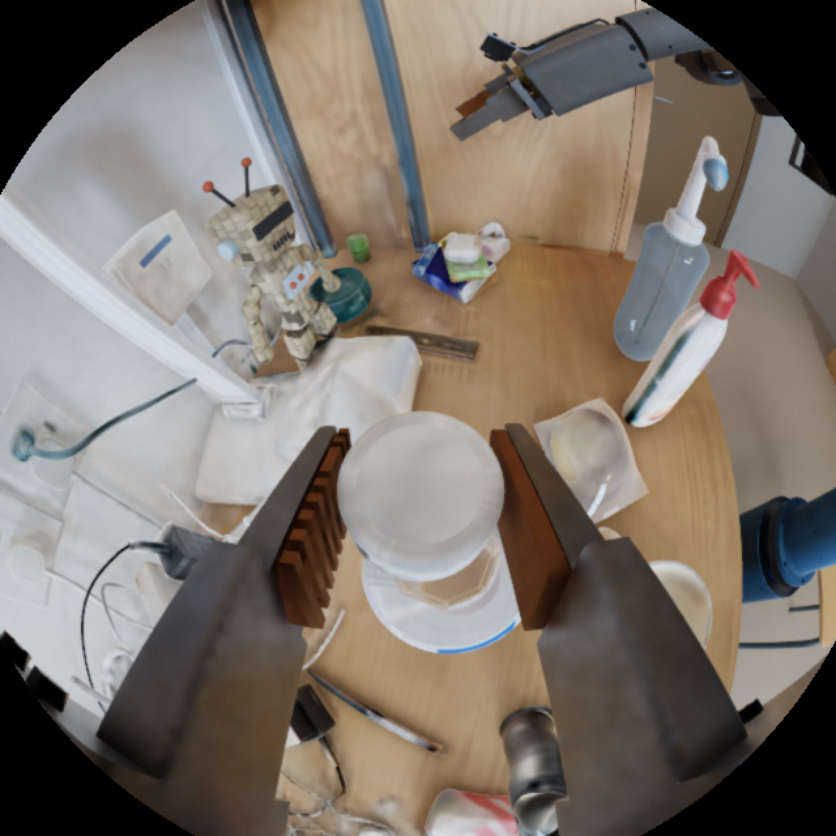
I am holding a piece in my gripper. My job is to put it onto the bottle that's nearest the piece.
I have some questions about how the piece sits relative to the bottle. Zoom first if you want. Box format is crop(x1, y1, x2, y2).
crop(230, 340, 590, 700)
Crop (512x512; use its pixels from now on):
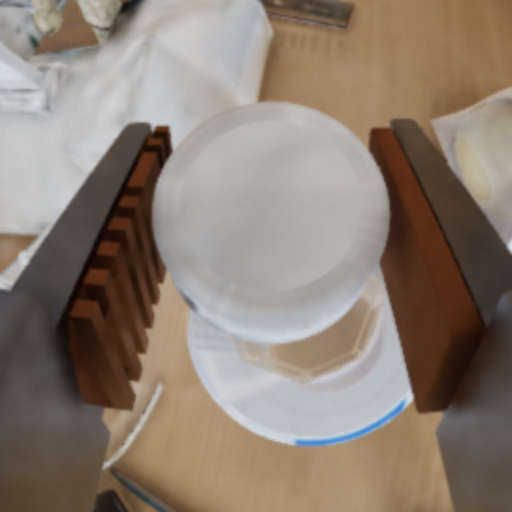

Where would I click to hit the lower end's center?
x=270, y=240

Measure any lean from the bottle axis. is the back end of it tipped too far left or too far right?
right

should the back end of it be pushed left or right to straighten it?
left

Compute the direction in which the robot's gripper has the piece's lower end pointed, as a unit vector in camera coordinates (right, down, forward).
[0.00, 0.52, 0.86]

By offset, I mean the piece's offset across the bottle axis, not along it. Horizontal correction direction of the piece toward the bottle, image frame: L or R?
R

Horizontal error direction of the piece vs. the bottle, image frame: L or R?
L

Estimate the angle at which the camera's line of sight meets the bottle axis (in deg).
8

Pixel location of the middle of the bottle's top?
x=300, y=302

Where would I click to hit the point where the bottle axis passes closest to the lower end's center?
x=298, y=299

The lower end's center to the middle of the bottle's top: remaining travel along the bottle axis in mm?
Hard to tell when looking along the axis: probably 0 to 6 mm. A look from the side would help.

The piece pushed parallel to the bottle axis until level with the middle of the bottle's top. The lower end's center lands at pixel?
x=274, y=246

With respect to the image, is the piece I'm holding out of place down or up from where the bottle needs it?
up

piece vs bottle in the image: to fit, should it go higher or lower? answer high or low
low

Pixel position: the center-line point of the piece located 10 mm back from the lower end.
x=270, y=219

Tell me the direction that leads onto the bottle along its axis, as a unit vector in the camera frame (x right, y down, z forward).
[0.15, 0.49, 0.86]
